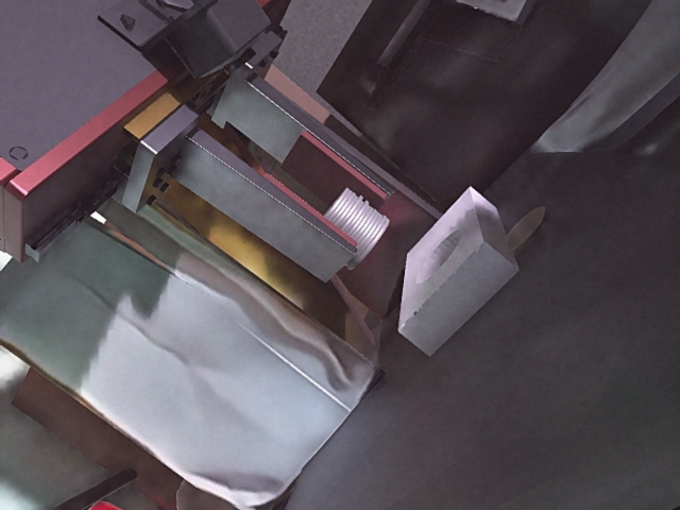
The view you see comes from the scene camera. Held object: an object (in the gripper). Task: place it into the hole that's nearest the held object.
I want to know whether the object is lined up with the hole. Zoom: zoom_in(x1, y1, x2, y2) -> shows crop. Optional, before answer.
zoom_in(300, 140, 490, 330)
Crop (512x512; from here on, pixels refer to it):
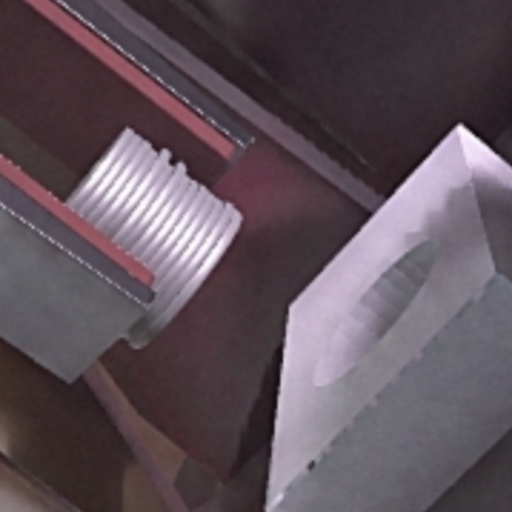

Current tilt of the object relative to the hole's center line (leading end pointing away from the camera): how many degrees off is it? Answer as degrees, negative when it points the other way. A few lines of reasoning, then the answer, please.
If it were straight, the object would be seen about 83° from end-on
It's seen about 83° from end-on
Its tail end leans 83 - 83 = 0°
Answer: 0

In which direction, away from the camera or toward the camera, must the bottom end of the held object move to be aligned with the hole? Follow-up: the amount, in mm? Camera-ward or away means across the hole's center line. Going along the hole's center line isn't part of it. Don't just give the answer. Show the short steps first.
Leading end at (189, 281), hole at (375, 311)
Gap along the axis ≈ 24.7 mm
Pushed straight in, it lands at (317, 386)
Its miss has a component of 3.9 px toward the camera
Scale that way ≈ 1.57 px/mm
Offset = 3.9 / 1.57 = 2.5 mm
Answer: away, 2.5 mm

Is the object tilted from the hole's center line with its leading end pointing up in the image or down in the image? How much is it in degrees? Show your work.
Leading end at (189, 281)
20 mm back along its center line: (81, 197)
If it were straight, that would be at (83, 195)
The difference has a component of 2.6 px down in the image
At about 6.9 px/mm, that's 2.6 / 6.9 = 0.4 mm
Its tail end leans asin(0.4 / 20) = 1° that way, so its leading end points up in the image
Answer: up, 1°

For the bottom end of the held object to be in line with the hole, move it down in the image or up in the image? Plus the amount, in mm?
up, 13.9 mm

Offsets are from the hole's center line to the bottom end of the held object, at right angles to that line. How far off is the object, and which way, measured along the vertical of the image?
13.9 mm toward the bottom

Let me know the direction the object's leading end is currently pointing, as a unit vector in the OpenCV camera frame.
[0.79, 0.61, 0.09]
